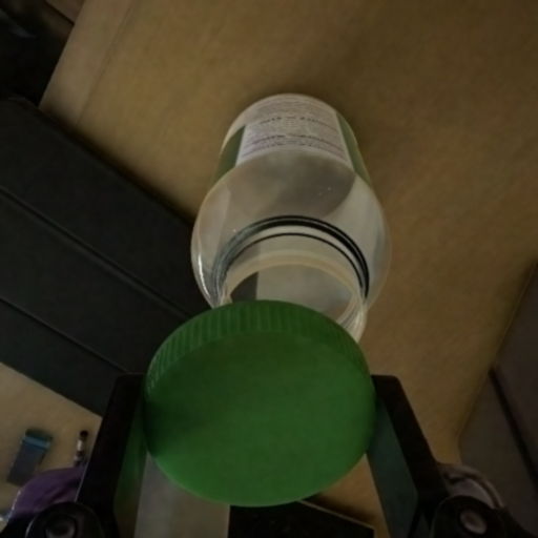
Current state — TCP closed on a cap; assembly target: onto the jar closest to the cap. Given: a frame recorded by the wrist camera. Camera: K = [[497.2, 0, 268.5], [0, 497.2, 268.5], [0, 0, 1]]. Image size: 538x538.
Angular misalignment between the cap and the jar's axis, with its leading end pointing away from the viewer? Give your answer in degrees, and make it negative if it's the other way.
4.5
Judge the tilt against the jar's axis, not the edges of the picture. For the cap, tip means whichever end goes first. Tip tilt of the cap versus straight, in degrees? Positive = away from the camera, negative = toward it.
+4.5°
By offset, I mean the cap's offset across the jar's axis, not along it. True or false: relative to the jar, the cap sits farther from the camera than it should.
False
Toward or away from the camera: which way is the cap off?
Toward the camera
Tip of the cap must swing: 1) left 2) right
2
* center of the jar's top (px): (291, 323)
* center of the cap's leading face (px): (259, 396)
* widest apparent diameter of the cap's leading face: 224 px
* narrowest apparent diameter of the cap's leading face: 174 px
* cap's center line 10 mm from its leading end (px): (260, 423)
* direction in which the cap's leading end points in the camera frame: [-0.06, -0.46, 0.89]
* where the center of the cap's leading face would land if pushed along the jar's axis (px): (264, 318)
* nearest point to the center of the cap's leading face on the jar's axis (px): (292, 402)
